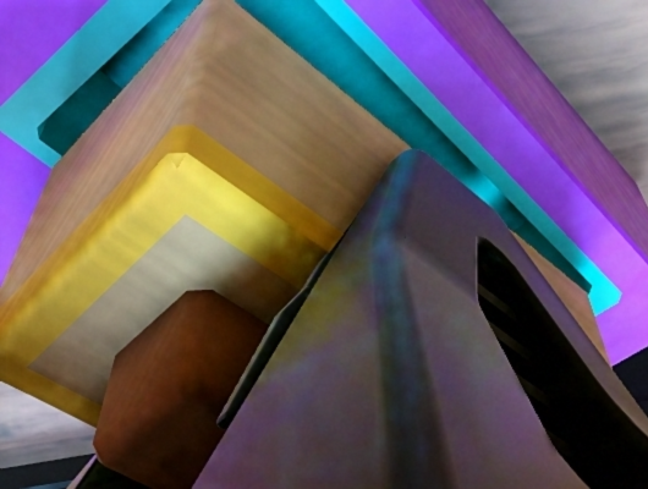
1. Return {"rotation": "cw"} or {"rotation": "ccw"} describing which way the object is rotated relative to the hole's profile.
{"rotation": "ccw"}
